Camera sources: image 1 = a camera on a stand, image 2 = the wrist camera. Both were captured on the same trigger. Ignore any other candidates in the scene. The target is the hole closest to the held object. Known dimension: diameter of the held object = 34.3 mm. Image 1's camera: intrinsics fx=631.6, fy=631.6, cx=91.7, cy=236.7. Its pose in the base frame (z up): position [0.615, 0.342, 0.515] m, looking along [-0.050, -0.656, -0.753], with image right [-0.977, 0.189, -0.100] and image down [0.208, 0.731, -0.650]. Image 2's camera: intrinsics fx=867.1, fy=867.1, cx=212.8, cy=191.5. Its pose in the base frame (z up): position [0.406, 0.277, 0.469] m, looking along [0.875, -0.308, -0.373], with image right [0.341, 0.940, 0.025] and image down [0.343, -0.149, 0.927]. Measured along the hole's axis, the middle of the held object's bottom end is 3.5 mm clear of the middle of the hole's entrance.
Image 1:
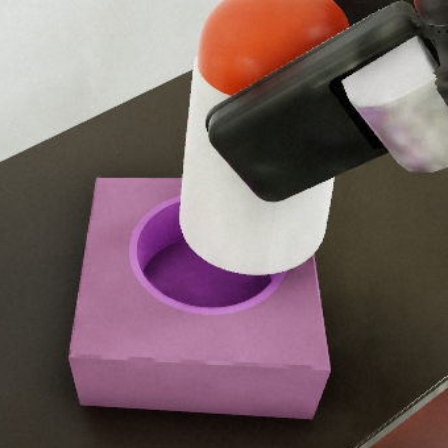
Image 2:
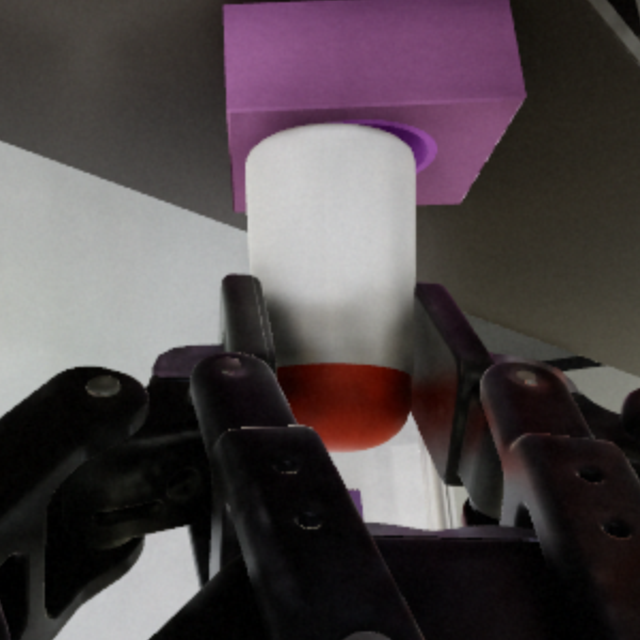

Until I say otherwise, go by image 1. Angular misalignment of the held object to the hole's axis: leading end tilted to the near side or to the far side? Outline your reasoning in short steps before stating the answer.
If it were straight, the held object would be seen about 42° from end-on
It's seen about 45° from end-on
Its rear end leans 45 - 42 = 3° to the far side, so its leading end points to the near side
Answer: near side
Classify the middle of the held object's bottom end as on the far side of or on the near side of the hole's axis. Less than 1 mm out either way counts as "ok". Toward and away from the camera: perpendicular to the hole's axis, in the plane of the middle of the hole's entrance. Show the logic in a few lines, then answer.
Image 1: leading end at (250, 225), hole at (207, 248)
Image 2: leading end at (328, 156), hole at (345, 159)
Let g be the gap along the axis, d the offset away from image 1's camera, and s the offset to the right in image 1
s ≈ 9.7 mm
In image 1 it looks 6.3 mm out along the axis: 0.64 g + 0.77 d - 0.04 s = 6.3
In image 2 it looks -1.1 mm out along the axis: 0.92 g - 0.09 d - 0.39 s = -1.1
Solving: g = 3.5 mm, d = 5.8 mm
Answer: far side
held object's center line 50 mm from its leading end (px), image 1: (273, 39)
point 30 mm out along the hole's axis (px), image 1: (212, 158)
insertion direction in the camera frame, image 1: [0.10, 0.65, 0.75]
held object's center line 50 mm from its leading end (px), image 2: (334, 402)
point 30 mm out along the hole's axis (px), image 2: (357, 292)
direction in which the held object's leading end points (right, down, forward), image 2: [0.03, -0.93, 0.37]
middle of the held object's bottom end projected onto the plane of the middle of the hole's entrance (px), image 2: (327, 140)
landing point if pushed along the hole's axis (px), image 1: (248, 235)
